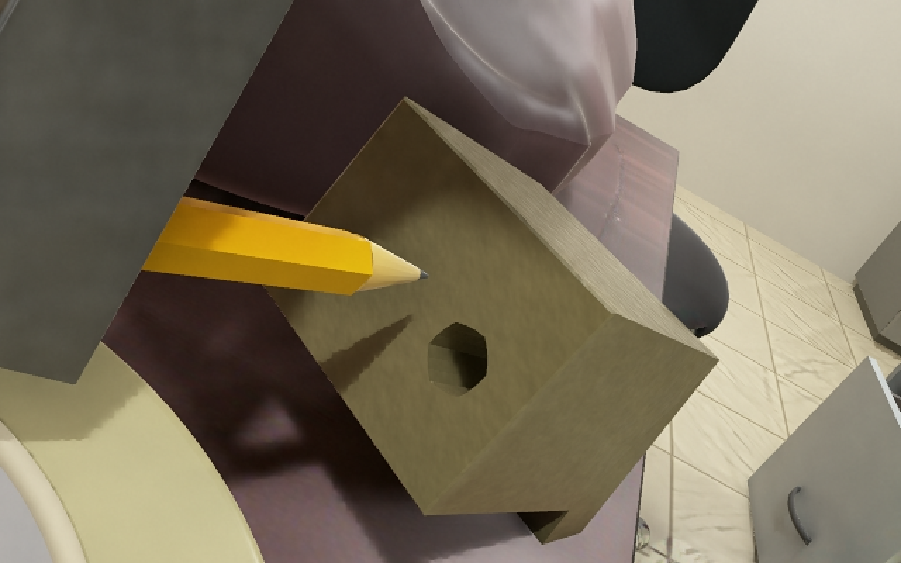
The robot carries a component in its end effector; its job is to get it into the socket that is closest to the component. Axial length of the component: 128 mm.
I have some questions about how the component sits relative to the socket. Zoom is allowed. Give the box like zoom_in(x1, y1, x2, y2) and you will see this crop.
zoom_in(220, 50, 630, 460)
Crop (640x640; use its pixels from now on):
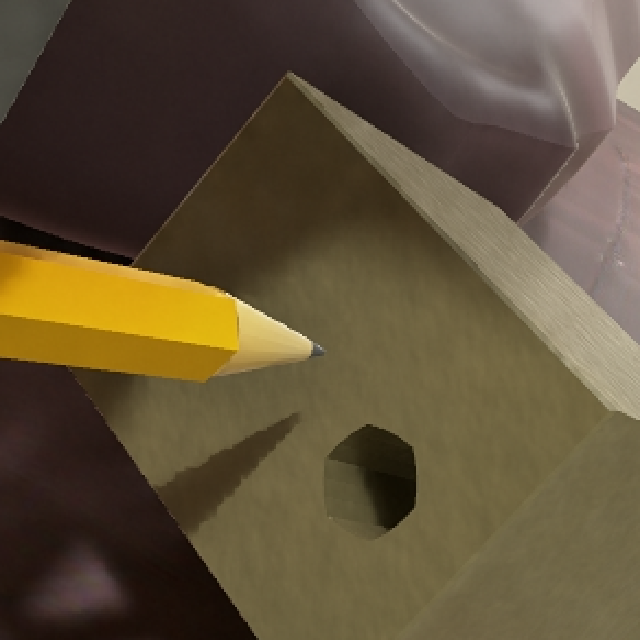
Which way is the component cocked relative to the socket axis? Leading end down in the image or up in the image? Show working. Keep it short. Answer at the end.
Leading end at [322, 352]
30 mm back along its center line: [87, 312]
If it were straight, that would be at [96, 268]
The difference has a component of 44.9 px down in the image
At about 14.03 px/mm, that's 44.9 / 14.03 = 3.2 mm
Its tail end leans asin(3.2 / 30) = 6° that way, so its leading end points up in the image
=> up
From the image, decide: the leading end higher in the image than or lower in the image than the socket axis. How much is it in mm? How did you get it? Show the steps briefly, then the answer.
Leading end at [322, 352], socket at [369, 482]
Gap along the axis ≈ 7.9 mm
Pushed straight in, it lands at [367, 368]
Its miss has a component of 107.7 px up in the image
Scale that way ≈ 10.83 px/mm
Offset = 107.7 / 10.83 = 9.9 mm
=> 9.9 mm higher
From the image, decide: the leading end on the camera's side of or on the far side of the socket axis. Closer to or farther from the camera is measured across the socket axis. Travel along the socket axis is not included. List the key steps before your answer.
Leading end at [322, 352], socket at [369, 482]
Gap along the axis ≈ 7.9 mm
Pushed straight in, it lands at [367, 368]
Its miss has a component of 34.7 px away from the camera
Scale that way ≈ 9.13 px/mm
Offset = 34.7 / 9.13 = 3.8 mm
=> far side
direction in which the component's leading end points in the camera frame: [0.54, 0.09, 0.84]
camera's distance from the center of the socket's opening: 13.2 cm
